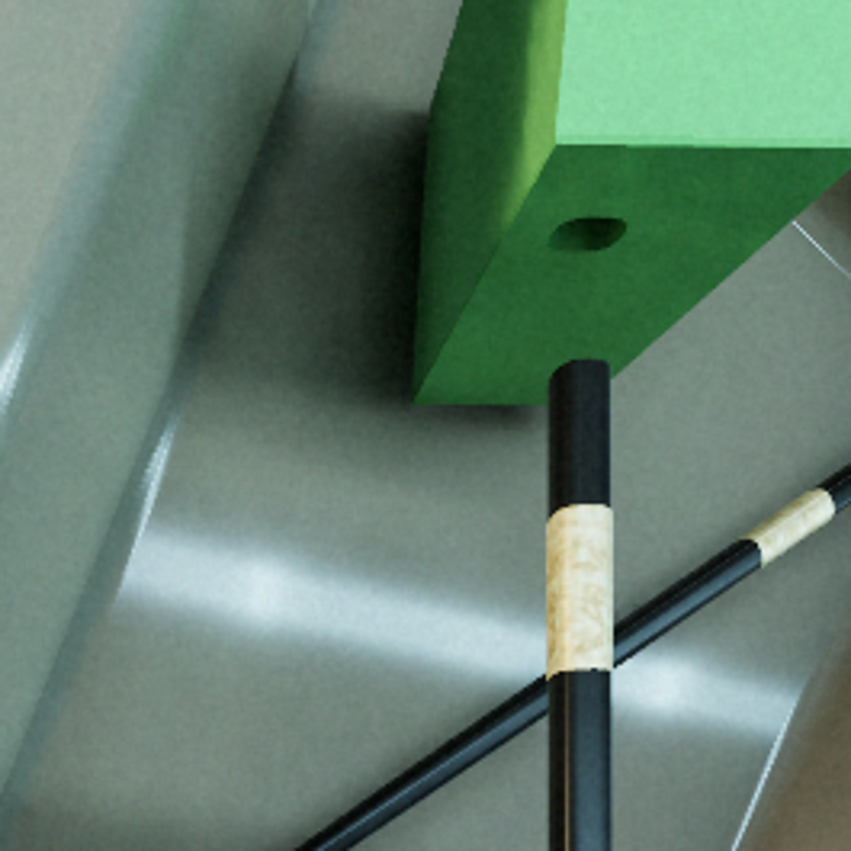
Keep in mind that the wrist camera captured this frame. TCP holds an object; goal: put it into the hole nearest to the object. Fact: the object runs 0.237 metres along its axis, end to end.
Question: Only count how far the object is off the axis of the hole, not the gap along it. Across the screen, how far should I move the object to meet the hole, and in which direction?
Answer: 0.7 mm to the left

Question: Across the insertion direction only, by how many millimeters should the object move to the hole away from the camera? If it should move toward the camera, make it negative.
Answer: -4.8 mm

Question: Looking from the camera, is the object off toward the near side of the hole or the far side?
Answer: Far side

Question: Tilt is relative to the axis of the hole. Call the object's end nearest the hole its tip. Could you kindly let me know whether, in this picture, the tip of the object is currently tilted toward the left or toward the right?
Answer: The tip is tilted toward the left.

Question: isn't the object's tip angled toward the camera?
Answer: no

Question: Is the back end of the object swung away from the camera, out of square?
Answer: No

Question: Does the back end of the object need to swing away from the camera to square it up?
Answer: Yes
